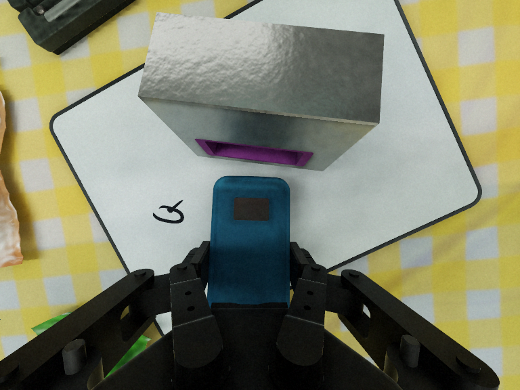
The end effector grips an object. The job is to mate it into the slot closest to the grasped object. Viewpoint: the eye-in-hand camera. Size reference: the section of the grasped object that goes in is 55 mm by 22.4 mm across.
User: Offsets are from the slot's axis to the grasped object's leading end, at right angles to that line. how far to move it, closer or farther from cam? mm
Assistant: closer, 33 mm

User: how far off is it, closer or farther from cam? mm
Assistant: farther, 33 mm

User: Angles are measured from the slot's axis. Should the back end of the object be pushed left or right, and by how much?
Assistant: Left, 6.0°
